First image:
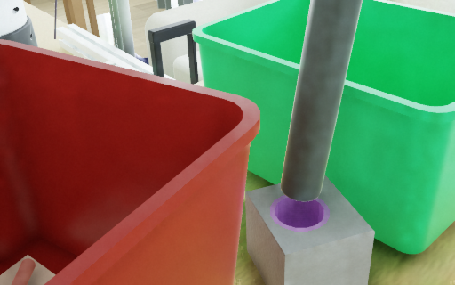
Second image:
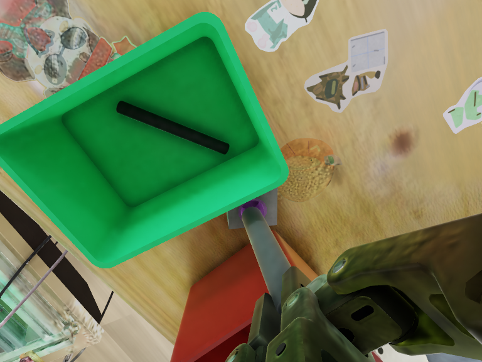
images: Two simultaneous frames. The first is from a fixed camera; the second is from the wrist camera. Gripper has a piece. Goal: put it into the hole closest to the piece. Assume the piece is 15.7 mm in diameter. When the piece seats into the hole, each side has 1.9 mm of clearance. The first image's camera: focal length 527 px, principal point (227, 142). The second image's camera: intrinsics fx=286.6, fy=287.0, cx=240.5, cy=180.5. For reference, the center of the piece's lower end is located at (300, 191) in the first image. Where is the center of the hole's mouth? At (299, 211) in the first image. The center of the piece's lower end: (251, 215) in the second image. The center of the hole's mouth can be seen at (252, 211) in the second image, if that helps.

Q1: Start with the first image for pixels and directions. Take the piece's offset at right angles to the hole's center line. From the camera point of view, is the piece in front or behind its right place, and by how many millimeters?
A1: Behind, 2.6 mm

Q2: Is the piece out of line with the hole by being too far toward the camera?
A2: No

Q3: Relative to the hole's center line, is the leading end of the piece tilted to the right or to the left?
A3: left
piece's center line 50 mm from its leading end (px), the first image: (322, 73)
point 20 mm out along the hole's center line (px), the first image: (301, 169)
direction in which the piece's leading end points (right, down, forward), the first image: [-0.08, 0.85, 0.52]
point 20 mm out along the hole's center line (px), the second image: (256, 224)
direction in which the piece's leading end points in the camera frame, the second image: [-0.15, -0.28, 0.95]
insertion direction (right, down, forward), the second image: [-0.11, -0.39, 0.91]
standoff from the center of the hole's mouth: 7.9 mm
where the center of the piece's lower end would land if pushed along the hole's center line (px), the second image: (249, 210)
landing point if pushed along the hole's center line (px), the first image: (299, 207)

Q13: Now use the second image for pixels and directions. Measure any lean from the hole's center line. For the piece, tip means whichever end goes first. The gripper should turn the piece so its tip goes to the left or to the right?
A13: So the tip goes to the right.

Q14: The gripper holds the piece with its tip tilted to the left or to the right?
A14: The tip is tilted to the left.
